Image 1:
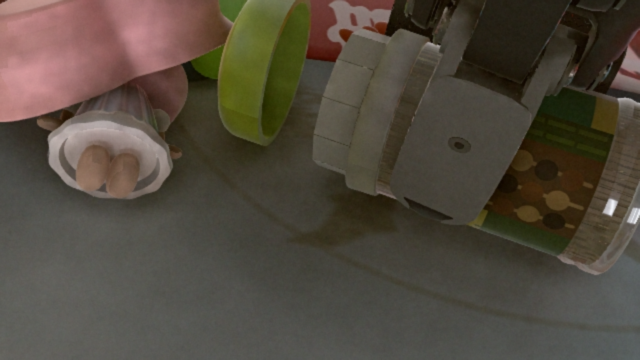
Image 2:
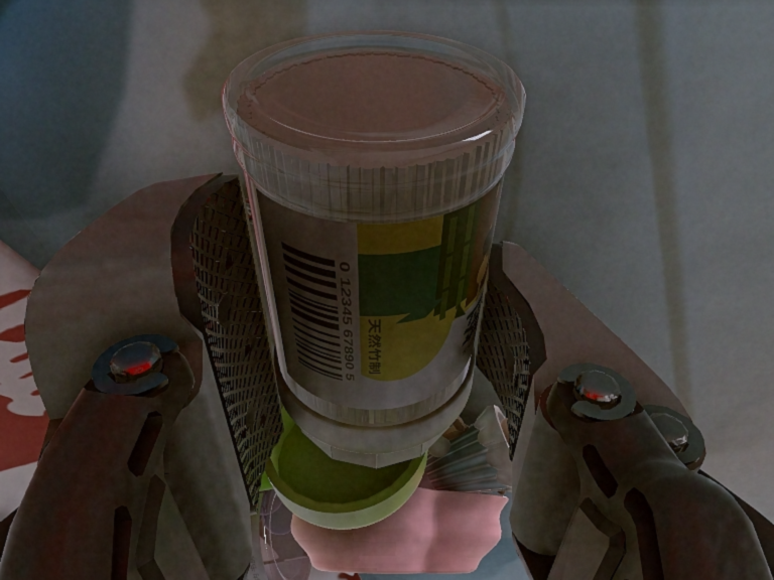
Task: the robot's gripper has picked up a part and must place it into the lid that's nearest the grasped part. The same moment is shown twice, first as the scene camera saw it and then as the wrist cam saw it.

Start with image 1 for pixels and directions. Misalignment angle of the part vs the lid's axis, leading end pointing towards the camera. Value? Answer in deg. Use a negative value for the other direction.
-5
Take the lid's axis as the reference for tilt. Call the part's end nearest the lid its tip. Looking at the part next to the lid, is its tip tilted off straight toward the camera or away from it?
Its tip is tilted off away from the camera.
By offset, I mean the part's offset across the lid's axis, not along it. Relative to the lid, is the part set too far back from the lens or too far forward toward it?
Too far forward toward the lens, 9.2 mm.
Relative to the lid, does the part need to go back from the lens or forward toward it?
Back from the lens, 9.2 mm.
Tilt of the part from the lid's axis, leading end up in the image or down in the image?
up
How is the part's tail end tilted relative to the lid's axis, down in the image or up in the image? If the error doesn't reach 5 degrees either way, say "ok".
ok
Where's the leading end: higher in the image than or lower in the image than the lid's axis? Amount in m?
0.0028 m lower
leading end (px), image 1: (339, 98)
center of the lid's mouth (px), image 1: (286, 71)
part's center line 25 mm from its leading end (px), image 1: (431, 128)
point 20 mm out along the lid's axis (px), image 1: (354, 91)
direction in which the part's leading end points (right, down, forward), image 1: [-0.92, -0.33, 0.20]
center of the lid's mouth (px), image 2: (344, 431)
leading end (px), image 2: (374, 394)
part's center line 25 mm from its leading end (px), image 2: (374, 319)
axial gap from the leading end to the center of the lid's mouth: 0.0178 m
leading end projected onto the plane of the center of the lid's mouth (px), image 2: (380, 437)
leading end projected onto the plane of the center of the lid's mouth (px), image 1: (276, 79)
